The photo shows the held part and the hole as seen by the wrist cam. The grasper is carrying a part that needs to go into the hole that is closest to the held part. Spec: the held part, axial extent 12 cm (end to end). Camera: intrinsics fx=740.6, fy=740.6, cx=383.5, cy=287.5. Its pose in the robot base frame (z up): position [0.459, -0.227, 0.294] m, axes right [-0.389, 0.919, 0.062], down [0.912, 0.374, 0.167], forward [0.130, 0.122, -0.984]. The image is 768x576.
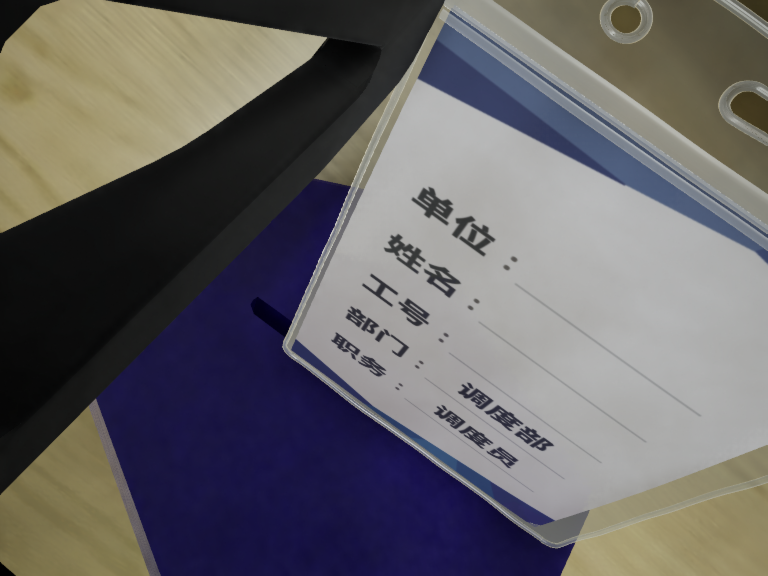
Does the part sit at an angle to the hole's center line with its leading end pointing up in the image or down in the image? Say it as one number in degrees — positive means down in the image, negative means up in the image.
1
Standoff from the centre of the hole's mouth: 14 mm
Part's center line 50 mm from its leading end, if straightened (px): (511, 374)

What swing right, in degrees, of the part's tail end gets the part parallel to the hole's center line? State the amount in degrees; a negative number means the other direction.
0
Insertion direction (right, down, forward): [-0.29, 0.43, 0.86]
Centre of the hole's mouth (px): (377, 395)

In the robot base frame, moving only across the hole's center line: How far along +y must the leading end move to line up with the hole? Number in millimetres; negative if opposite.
-9
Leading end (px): (414, 447)
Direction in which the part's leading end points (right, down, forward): [-0.29, 0.44, 0.85]
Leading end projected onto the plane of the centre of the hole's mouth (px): (395, 462)

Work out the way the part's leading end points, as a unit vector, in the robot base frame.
[0.63, 0.00, -0.78]

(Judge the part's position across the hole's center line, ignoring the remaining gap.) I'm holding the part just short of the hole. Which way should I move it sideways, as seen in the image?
Left.

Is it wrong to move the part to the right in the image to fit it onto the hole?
Yes
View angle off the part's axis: 25°

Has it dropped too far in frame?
Yes

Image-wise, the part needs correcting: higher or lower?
Higher
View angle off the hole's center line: 24°

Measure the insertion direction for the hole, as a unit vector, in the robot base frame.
[0.61, 0.00, -0.79]

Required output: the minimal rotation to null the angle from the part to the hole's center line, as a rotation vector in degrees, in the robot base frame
[0, 1, 0]
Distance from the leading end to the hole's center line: 17 mm
